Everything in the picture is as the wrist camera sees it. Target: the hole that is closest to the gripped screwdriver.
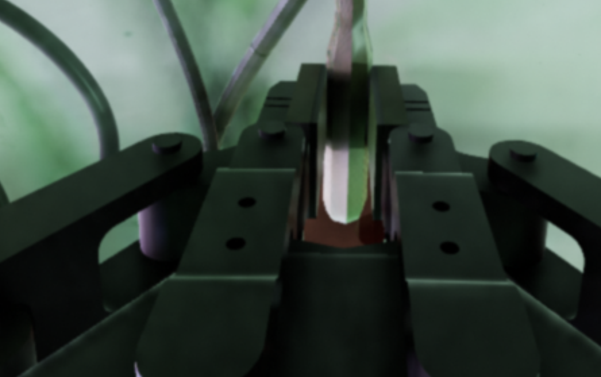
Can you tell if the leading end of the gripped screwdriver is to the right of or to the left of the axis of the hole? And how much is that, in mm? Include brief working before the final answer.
Leading end at (344, 210), hole at (376, 229)
Gap along the axis ≈ 11.1 mm
Pushed straight in, it lands at (345, 240)
Its miss has a component of 31.4 px to the left
Scale that way ≈ 3.48 px/mm
Offset = 31.4 / 3.48 = 9.0 mm
Final answer: 9.0 mm left

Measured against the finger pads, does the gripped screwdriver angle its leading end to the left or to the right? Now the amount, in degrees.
0°

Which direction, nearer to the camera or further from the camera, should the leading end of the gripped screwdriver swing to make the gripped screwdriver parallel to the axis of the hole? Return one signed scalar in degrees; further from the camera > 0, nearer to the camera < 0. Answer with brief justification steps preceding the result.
If it were straight, the gripped screwdriver would be seen about 48° from end-on
It's seen about 50° from end-on
Its rear end leans 50 - 48 = 2° further from the camera, so its leading end points nearer to the camera
Final answer: +2

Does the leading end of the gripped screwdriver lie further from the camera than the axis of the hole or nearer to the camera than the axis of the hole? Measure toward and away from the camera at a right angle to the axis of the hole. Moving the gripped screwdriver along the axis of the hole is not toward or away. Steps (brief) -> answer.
Leading end at (344, 210), hole at (376, 229)
Gap along the axis ≈ 11.1 mm
Pushed straight in, it lands at (345, 240)
Its miss has a component of 11.2 px nearer to the camera
Scale that way ≈ 2.59 px/mm
Offset = 11.2 / 2.59 = 4.3 mm
Final answer: nearer

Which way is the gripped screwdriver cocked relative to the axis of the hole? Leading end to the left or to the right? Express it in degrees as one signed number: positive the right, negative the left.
-1
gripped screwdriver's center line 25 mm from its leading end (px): (346, 132)
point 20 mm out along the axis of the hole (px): (377, 173)
